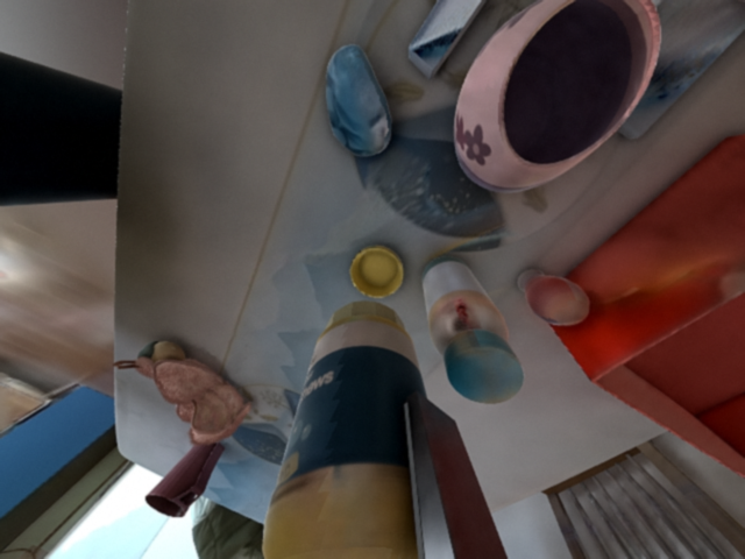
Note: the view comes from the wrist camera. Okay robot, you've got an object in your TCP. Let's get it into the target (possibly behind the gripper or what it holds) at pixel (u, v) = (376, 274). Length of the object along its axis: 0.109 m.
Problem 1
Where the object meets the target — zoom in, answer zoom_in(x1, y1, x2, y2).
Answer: zoom_in(130, 149, 540, 559)
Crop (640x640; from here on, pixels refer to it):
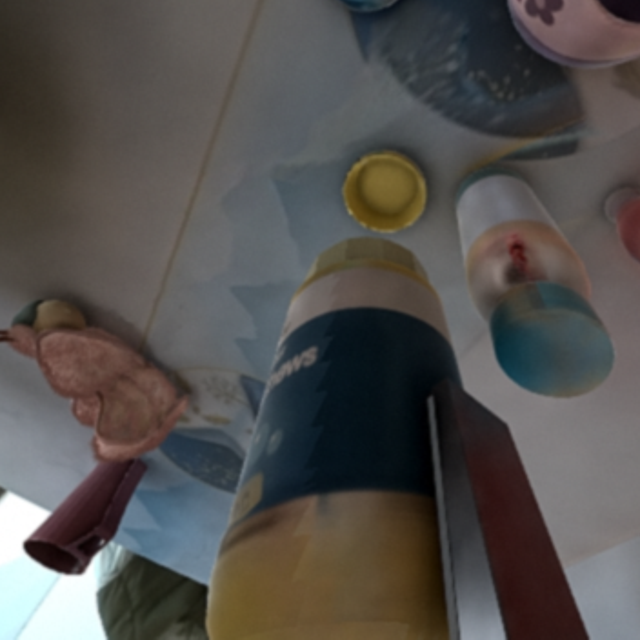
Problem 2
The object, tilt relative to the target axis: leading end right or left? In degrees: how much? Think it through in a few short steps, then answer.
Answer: Leading end at (366, 285)
50 mm back along its center line: (366, 389)
If it were straight, that would be at (341, 380)
The difference has a component of 26.7 px right
At about 3.1 px/mm, that's 26.7 / 3.1 = 8.6 mm
Its rear end leans asin(8.6 / 50) = 10° that way, so its leading end points left
Answer: 10° left
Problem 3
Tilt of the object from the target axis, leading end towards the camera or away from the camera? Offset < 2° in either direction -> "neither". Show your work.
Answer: If it were straight, the object would be seen about 38° from end-on
It's seen about 41° from end-on
Its rear end leans 41 - 38 = 3° away from the camera, so its leading end points towards the camera
Answer: towards
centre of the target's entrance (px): (383, 195)
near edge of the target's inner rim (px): (394, 159)
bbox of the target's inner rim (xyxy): [346, 158, 422, 229]
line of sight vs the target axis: 23°
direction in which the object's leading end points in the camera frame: [-0.02, -0.47, 0.88]
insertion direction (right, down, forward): [0.14, -0.40, 0.91]
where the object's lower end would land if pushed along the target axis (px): (391, 195)
